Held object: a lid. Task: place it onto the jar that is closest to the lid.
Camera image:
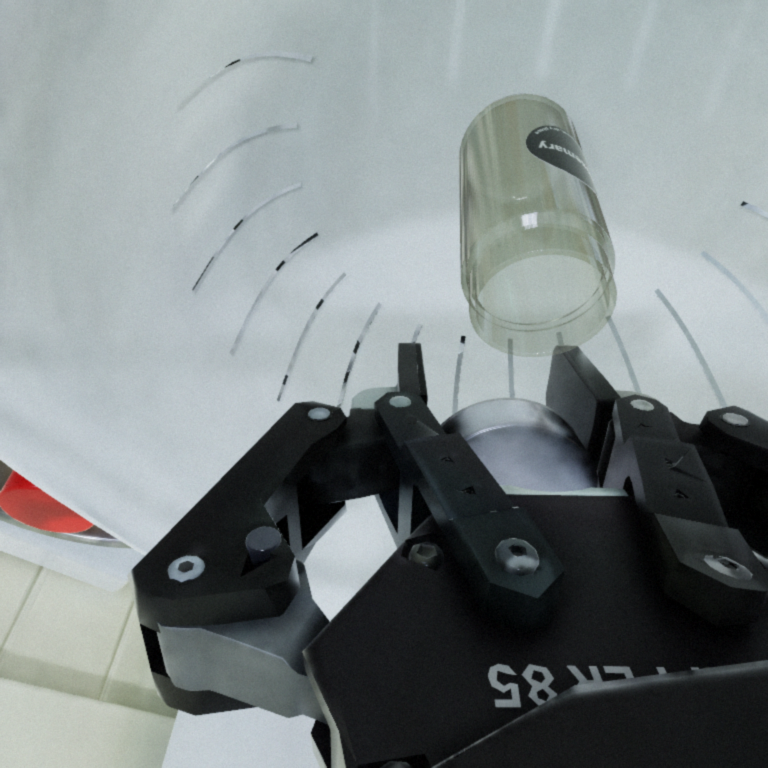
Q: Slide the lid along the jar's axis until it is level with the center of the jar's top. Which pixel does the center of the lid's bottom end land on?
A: [493, 377]
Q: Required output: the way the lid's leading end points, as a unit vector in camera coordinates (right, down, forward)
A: [-0.01, -0.41, 0.91]
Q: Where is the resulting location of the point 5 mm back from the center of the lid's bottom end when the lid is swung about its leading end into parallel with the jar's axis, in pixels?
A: [500, 486]
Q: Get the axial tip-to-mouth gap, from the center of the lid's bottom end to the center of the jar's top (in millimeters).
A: 33.6 mm
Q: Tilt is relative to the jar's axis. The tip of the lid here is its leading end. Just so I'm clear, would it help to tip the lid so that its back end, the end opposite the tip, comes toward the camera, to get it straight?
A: No
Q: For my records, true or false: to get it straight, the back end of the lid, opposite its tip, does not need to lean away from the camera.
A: False
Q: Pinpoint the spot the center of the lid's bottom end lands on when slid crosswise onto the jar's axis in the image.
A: [556, 406]
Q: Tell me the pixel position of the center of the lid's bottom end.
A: [499, 470]
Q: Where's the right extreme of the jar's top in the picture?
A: [618, 299]
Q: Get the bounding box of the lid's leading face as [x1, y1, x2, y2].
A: [418, 396, 581, 535]
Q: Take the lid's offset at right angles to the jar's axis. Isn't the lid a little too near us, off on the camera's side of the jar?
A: No
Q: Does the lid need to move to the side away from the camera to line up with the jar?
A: No
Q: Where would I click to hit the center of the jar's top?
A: [541, 309]
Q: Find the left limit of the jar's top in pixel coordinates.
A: [469, 318]
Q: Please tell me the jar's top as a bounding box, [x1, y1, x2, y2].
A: [468, 249, 616, 357]
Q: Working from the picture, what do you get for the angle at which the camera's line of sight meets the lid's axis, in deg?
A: 35°
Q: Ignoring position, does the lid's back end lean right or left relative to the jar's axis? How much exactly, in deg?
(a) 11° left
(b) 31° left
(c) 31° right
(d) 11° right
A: d
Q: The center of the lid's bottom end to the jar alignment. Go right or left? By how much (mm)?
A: right, 15.2 mm
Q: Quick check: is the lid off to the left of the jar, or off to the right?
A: It's off to the left.
